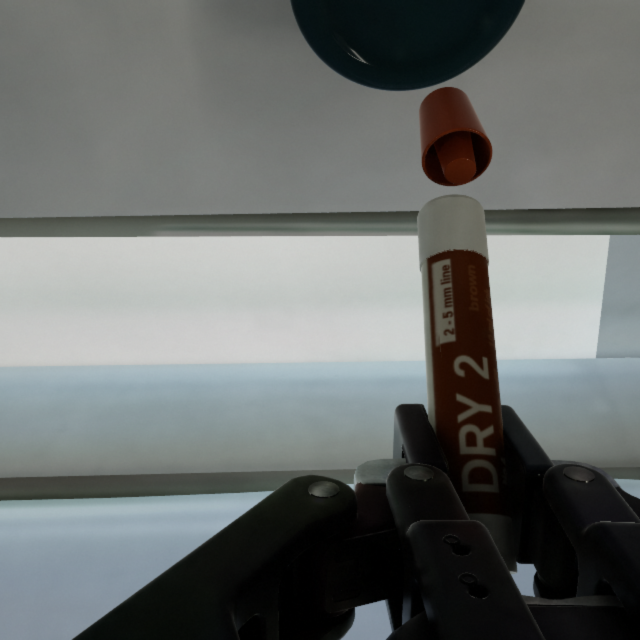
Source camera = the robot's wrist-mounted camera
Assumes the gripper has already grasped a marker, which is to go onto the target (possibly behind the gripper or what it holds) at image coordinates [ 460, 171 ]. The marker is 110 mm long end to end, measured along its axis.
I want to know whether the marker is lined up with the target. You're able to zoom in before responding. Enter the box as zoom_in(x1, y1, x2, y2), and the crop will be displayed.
zoom_in(370, 140, 560, 330)
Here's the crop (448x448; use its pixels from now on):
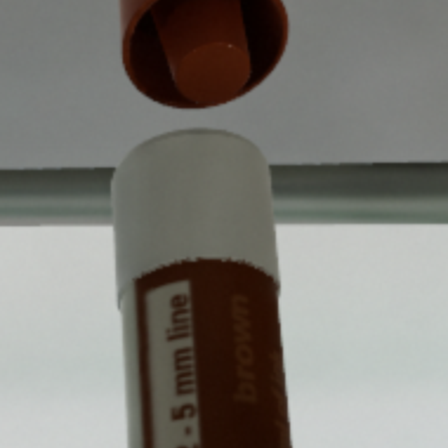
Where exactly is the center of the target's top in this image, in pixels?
(213, 74)
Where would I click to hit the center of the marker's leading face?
(189, 170)
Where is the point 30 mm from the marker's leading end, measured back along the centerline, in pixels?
(207, 408)
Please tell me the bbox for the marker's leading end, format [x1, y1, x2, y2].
[110, 124, 268, 212]
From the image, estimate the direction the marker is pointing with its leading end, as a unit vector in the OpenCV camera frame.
[0.02, -0.91, 0.42]
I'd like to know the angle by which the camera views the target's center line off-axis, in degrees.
40°
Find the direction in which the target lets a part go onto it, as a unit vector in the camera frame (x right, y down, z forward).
[-0.03, -0.77, 0.63]
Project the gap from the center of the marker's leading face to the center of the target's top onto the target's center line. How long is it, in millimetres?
4.7 mm
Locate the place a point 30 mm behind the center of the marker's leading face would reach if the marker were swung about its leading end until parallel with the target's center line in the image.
(235, 367)
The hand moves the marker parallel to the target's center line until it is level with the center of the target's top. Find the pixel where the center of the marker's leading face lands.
(182, 143)
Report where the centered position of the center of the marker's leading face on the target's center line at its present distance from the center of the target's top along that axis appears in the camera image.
(220, 101)
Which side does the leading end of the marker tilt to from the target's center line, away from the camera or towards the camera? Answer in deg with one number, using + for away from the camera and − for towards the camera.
-13
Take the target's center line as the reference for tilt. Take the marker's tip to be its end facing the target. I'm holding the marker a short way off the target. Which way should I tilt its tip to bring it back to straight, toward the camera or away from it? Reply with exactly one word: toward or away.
away
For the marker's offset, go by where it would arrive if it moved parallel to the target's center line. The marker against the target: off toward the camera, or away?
away
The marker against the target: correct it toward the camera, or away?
toward the camera
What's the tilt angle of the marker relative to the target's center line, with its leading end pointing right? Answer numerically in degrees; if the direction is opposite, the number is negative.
7
